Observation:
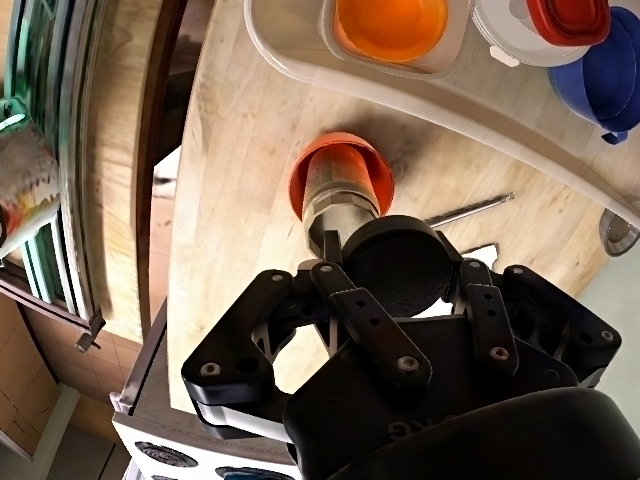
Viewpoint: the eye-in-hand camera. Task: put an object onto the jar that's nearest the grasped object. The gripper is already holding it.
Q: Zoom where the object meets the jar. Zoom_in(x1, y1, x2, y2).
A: zoom_in(260, 60, 540, 340)
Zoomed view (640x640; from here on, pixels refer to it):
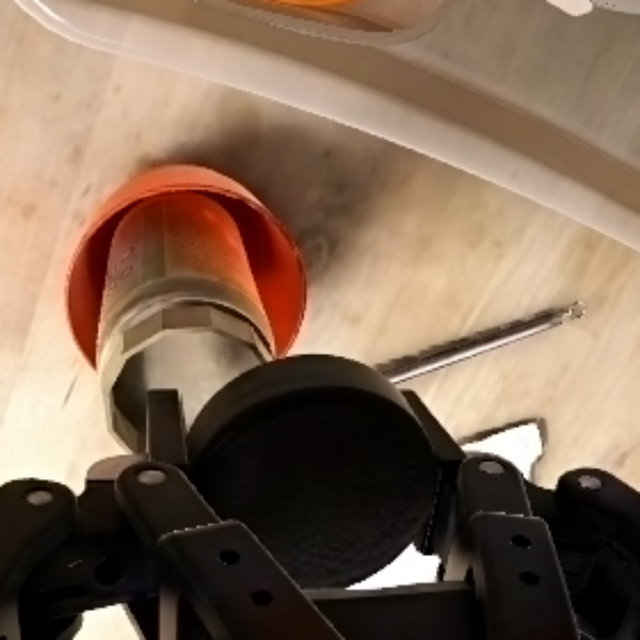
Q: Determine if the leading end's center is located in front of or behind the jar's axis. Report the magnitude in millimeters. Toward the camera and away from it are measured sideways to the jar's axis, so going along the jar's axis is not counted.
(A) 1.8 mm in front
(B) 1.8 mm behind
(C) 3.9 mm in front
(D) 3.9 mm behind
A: A
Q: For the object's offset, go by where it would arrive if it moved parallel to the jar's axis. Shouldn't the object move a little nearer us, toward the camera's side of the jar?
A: No
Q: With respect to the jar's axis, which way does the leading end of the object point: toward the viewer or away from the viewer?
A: away
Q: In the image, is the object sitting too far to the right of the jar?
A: Yes
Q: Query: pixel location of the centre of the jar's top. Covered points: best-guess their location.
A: x=192, y=405
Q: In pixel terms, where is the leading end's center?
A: x=300, y=461
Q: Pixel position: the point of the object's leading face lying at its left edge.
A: x=182, y=487
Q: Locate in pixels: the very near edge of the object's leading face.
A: x=282, y=353
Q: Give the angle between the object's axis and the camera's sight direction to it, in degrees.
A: 34.8°
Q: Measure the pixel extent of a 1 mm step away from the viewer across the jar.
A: 3.5
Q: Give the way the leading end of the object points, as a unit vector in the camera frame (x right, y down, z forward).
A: [0.00, -0.48, 0.88]
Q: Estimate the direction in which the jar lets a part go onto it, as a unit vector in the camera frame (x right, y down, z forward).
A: [0.00, -0.54, 0.84]
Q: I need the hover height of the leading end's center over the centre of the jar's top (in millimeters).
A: 31.7 mm
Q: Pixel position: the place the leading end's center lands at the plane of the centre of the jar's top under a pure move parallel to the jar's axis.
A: x=275, y=381
